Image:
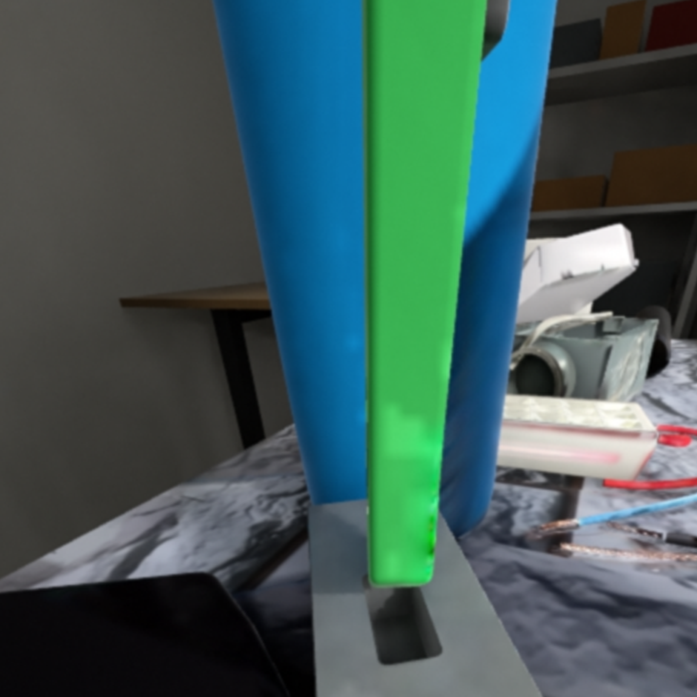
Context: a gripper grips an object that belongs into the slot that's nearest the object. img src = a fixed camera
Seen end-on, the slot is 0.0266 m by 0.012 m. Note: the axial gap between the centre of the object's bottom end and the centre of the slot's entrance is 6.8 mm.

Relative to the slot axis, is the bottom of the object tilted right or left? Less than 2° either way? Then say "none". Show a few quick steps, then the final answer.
Bottom at (394,572)
50 mm back along its center line: (404,289)
If it were straight, that would be at (382,289)
The difference has a component of 22.0 px right
At about 7.21 px/mm, that's 22.0 / 7.21 = 3.1 mm
Its back end leans asin(3.1 / 50) = 4° that way, so its bottom points left
=> Left
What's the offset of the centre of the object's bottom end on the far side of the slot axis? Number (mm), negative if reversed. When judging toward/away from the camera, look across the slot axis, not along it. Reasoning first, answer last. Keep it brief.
Bottom at (394,572), slot at (398,610)
Gap along the axis ≈ 6.8 mm
Pushed straight in, it lands at (395,598)
Its miss has a component of 12.6 px farther from the camera
Scale that way ≈ 3.3 px/mm
Offset = 12.6 / 3.3 = 3.8 mm
=> +3.8
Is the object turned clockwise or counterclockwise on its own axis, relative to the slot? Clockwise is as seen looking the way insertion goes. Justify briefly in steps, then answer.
Across its bottom, its midline runs from (368,573) to (420,572)
Matched to the slot, that would run from (368,575) to (420,570)
So it's rolled about 6° clockwise
=> Clockwise
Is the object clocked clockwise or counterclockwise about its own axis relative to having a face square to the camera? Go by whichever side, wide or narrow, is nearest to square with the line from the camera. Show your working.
Across its bottom, its midline runs from (368,573) to (420,572)
Square to the camera, that would run from (368,571) to (421,573)
So it's rolled about 6° counterclockwise
=> Counterclockwise
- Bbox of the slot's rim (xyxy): [360, 567, 444, 666]
